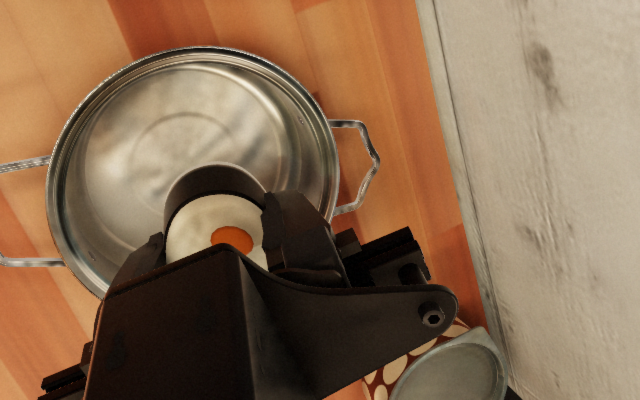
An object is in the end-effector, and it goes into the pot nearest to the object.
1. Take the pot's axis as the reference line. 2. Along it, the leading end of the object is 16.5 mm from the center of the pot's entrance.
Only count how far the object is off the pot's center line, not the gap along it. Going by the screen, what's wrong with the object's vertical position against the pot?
It's low
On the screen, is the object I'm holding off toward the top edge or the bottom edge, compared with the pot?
bottom
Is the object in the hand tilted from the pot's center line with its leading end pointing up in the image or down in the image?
Up
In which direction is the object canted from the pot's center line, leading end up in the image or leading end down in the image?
Up
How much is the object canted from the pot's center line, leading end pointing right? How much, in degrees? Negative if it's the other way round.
10
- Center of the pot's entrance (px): [204, 195]
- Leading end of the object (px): [220, 214]
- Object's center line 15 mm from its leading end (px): [224, 239]
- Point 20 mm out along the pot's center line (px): [218, 217]
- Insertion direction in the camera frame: [-0.37, -0.35, 0.86]
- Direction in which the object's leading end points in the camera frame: [-0.20, -0.46, 0.87]
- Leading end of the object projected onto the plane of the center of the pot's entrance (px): [208, 196]
